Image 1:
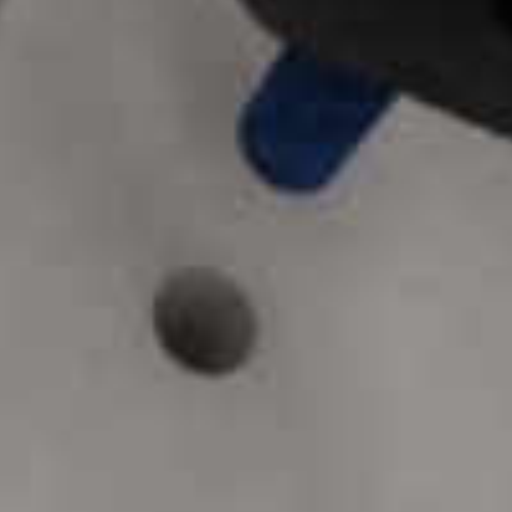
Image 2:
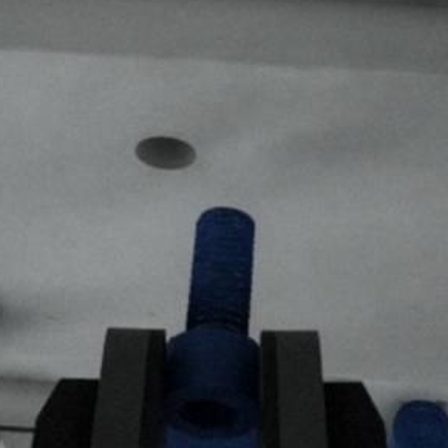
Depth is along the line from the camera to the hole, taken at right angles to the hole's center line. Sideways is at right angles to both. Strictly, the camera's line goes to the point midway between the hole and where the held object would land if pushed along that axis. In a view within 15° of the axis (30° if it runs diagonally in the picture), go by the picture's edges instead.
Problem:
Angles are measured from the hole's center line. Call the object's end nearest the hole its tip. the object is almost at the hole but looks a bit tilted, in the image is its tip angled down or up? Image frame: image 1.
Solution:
its tip is angled down.

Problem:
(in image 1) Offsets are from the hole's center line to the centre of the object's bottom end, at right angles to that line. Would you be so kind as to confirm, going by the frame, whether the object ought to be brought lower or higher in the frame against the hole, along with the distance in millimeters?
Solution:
Lower, 6.2 mm

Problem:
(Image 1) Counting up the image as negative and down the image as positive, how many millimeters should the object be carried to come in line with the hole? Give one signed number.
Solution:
+6.2 mm

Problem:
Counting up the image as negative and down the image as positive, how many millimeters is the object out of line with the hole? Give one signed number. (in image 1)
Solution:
-6.2 mm

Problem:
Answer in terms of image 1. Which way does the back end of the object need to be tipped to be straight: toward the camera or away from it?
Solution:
The back end needs to be tipped away from the camera.

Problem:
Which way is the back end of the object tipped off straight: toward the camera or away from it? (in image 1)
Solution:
The back end is tipped toward the camera.

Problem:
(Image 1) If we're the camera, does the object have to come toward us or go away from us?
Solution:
toward us

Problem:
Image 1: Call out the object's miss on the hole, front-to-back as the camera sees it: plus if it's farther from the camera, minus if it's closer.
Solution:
+7.6 mm
